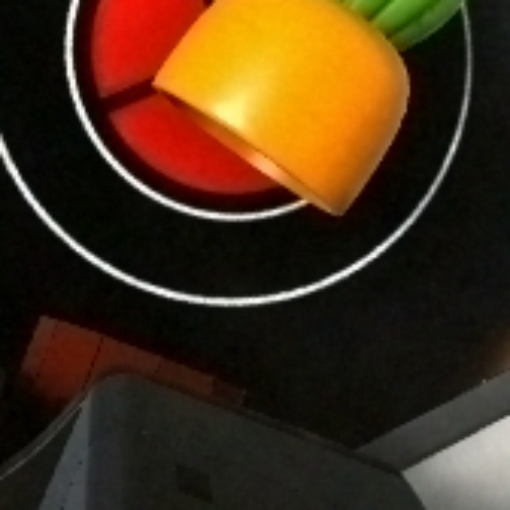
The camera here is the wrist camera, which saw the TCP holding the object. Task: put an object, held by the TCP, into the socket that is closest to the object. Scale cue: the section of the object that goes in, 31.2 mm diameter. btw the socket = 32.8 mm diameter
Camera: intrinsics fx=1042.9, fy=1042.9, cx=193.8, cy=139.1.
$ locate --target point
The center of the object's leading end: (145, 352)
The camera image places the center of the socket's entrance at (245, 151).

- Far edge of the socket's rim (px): (243, 156)
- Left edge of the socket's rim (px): (160, 91)
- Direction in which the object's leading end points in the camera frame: [0.35, -0.91, 0.24]
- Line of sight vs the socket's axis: 86°
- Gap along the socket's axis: 33.4 mm
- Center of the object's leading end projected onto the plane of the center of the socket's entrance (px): (276, 165)
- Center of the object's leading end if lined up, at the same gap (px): (125, 320)
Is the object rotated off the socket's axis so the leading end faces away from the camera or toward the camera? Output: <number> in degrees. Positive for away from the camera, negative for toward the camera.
+11
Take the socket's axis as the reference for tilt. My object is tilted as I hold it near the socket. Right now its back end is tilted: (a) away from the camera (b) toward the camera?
b
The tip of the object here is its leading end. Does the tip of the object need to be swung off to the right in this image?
Yes.
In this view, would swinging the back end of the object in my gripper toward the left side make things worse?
No
